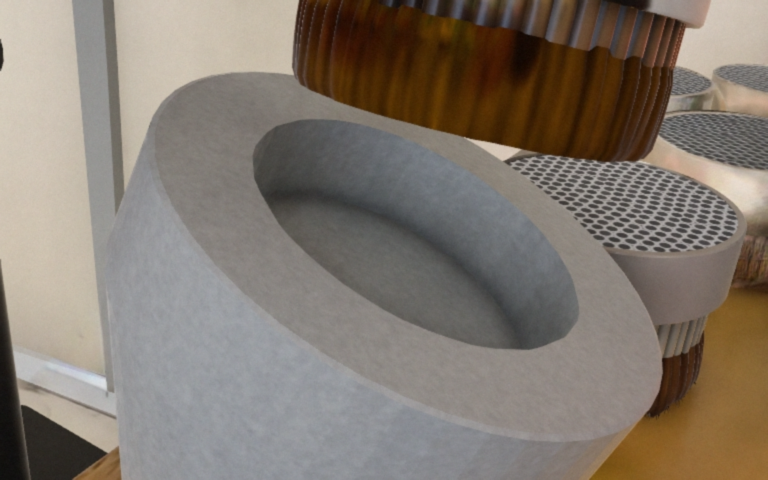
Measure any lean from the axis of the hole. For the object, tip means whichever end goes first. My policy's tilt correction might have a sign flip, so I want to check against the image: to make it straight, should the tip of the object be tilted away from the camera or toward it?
The tip should be tilted away from the camera.
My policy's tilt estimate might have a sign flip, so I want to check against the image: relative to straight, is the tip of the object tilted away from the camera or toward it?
The tip is tilted toward the camera.
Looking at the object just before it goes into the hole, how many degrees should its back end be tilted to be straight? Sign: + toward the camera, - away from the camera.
+12°
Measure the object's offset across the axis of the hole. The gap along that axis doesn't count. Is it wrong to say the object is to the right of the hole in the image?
Yes
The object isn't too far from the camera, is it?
No, it isn't.
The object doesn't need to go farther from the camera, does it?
Yes, it does.
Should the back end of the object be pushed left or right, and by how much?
Right, 16°
